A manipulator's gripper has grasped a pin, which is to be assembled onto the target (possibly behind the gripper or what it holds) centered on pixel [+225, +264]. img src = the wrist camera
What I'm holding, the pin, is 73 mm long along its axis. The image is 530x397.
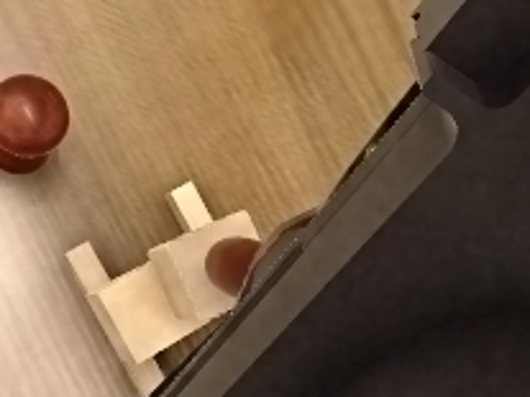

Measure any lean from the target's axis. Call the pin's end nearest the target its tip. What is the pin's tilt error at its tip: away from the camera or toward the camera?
The tip is off by 5.4° away from the camera.

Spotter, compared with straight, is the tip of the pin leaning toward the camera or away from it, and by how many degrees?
Away from the camera, 5.4°

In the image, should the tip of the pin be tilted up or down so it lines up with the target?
down
